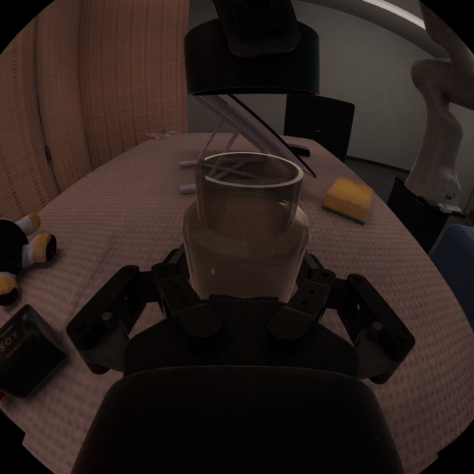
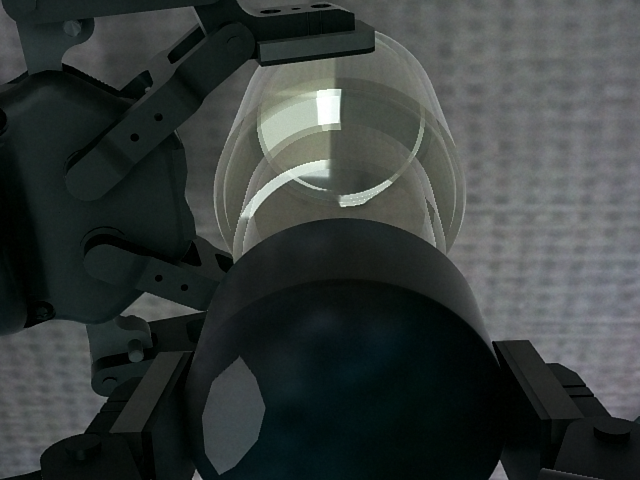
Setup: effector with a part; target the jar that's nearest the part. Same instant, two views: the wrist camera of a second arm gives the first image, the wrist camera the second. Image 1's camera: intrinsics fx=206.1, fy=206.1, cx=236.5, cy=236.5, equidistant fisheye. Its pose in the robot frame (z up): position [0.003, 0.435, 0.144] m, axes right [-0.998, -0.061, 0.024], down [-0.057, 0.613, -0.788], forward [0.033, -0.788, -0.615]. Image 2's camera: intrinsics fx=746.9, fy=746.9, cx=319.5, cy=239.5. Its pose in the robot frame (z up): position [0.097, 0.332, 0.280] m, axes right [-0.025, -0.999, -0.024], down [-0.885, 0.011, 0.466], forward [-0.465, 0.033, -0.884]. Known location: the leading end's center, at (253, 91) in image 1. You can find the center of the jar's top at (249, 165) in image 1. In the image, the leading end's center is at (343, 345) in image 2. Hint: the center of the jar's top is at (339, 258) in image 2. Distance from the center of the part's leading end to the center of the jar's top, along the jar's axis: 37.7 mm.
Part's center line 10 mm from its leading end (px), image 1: (252, 71)
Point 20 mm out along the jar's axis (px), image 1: (251, 126)
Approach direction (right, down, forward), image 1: [-0.02, 0.79, 0.62]
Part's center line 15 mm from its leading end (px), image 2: (344, 386)
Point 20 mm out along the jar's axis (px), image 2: (339, 299)
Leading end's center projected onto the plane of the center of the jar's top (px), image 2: (342, 259)
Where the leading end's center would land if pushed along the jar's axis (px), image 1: (250, 165)
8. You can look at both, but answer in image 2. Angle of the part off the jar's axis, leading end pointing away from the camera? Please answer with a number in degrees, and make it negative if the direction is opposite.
4
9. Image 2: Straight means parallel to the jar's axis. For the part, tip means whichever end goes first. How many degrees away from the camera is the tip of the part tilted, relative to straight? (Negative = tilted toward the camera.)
4°
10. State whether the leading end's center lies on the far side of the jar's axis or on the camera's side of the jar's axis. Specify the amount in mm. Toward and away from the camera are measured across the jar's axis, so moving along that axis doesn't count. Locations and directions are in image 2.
0.4 mm to the far side
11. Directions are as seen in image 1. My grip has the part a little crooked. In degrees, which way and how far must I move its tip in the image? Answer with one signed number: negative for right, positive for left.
4°
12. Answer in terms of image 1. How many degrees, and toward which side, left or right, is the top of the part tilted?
4 degrees, left
